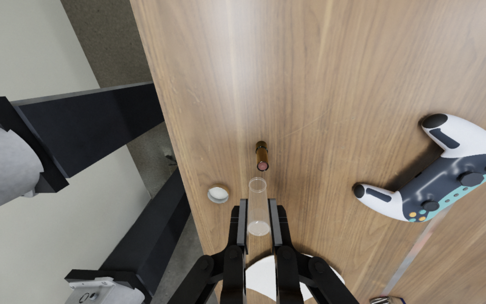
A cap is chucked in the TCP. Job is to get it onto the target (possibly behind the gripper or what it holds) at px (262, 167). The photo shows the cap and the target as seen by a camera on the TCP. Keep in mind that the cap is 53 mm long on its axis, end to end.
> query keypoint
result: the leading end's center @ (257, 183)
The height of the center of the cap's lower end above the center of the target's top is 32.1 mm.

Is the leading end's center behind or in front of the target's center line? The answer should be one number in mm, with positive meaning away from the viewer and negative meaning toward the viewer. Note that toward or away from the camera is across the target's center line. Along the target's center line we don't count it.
-2
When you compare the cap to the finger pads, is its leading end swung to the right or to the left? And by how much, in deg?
right, 1 degree
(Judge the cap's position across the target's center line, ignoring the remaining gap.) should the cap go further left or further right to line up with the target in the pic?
further right
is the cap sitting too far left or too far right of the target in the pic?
too far left
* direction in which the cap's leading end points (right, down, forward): [0.06, -0.49, 0.87]
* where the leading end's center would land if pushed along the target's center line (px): (257, 167)
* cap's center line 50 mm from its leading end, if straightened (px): (258, 225)
